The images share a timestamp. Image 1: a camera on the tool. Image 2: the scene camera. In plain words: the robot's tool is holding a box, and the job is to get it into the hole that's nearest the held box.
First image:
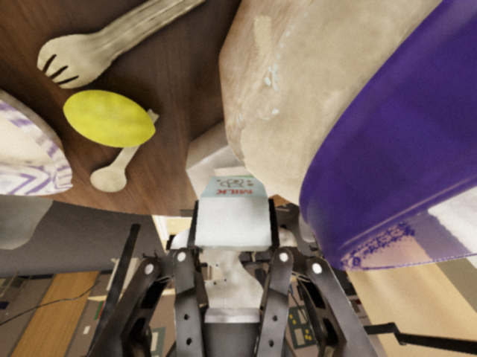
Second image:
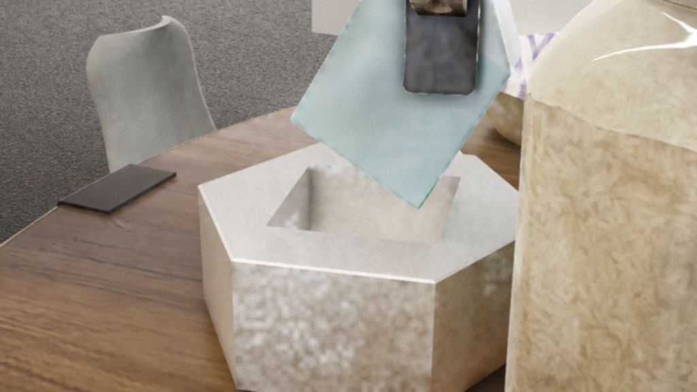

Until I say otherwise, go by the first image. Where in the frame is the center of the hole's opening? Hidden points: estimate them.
[238, 183]

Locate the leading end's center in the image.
[236, 196]

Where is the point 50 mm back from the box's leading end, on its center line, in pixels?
[234, 223]

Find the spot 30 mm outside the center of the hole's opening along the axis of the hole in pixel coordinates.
[241, 205]

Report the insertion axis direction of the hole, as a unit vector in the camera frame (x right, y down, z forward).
[-0.11, -0.75, 0.65]

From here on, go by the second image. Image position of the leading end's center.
[366, 149]

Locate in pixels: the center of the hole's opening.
[368, 200]

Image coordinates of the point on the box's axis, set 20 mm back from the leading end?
[397, 101]

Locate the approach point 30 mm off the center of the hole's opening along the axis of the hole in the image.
[369, 116]

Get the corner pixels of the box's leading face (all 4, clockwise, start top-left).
[284, 124], [322, 94], [437, 172], [416, 213]

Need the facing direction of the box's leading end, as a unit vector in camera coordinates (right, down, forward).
[-0.52, 0.78, 0.34]

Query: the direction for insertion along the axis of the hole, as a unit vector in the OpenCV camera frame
[-0.01, 0.92, 0.39]

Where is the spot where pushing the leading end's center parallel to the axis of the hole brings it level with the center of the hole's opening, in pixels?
[365, 195]

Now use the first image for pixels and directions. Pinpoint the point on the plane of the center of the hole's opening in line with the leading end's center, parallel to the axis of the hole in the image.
[235, 184]

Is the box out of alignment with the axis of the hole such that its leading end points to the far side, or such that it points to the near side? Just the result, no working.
Far side

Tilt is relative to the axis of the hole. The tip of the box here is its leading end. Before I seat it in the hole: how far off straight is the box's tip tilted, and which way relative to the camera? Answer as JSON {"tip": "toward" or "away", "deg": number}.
{"tip": "away", "deg": 30.6}

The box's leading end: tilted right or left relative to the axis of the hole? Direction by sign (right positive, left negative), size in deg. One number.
4.8

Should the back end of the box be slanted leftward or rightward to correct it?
It should be slanted rightward.

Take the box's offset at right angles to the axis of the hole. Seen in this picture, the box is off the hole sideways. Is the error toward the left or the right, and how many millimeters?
Toward the left, 4 mm

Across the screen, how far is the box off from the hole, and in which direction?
4 mm to the left

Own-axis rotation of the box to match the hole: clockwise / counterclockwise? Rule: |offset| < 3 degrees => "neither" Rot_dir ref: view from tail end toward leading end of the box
neither

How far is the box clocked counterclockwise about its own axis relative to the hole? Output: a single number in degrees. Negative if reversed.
-1.1

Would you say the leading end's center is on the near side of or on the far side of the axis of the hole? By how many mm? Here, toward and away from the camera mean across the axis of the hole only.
Far side, 2 mm

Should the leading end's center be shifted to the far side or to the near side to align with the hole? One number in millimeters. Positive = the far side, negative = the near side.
-2

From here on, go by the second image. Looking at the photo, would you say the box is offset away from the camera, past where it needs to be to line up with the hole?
Yes
